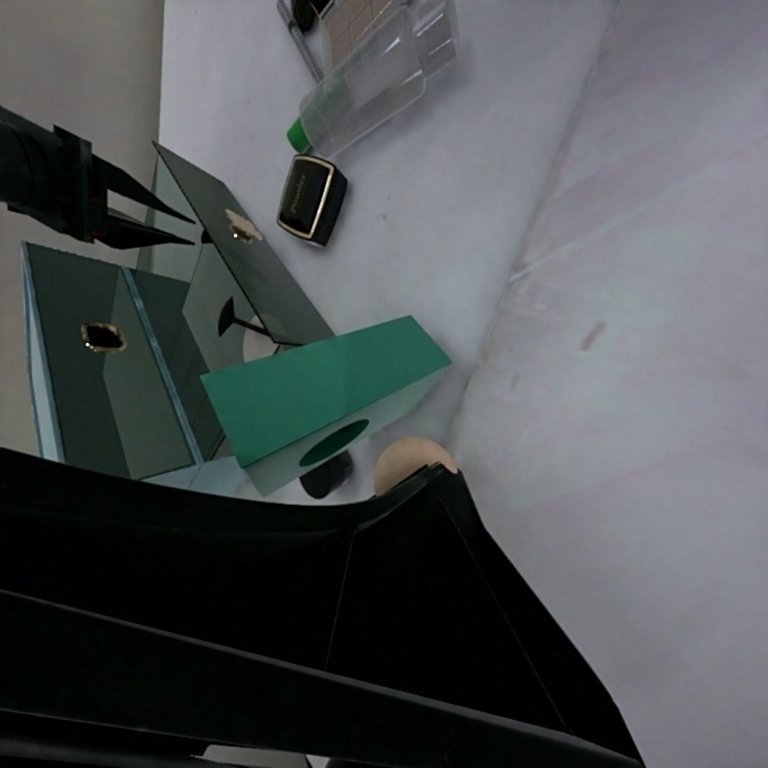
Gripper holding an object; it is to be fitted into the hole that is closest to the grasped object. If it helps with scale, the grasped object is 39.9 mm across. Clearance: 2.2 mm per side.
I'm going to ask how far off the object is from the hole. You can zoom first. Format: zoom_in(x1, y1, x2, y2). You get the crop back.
zoom_in(220, 240, 510, 530)
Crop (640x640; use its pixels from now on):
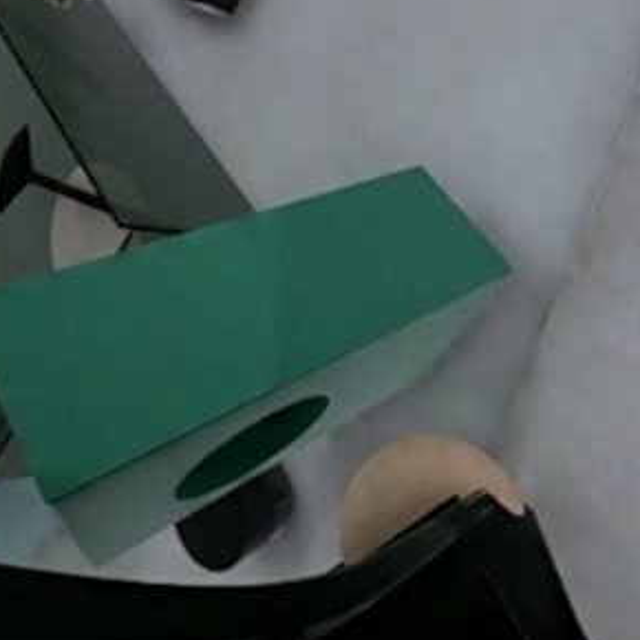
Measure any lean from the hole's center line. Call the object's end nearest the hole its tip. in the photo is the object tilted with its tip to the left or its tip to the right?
right
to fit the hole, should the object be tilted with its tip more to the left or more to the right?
left
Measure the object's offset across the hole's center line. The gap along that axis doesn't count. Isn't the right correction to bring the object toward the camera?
No
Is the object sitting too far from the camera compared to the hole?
No
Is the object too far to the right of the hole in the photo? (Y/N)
Y
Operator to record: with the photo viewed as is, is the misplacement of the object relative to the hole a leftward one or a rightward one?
Rightward
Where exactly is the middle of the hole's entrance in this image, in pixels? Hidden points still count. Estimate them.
(256, 447)
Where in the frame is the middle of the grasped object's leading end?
(380, 449)
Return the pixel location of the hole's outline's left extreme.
(179, 500)
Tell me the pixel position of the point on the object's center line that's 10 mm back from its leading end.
(405, 488)
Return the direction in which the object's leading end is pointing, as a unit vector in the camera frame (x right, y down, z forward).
[-0.54, -0.78, 0.30]
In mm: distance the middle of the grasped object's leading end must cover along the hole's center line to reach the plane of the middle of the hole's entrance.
19.8 mm
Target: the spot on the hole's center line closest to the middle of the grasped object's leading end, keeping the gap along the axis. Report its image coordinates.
(298, 516)
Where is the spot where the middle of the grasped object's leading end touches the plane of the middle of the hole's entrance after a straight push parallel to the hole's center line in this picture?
(332, 380)
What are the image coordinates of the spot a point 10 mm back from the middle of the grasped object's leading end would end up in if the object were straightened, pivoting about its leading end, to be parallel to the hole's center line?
(406, 487)
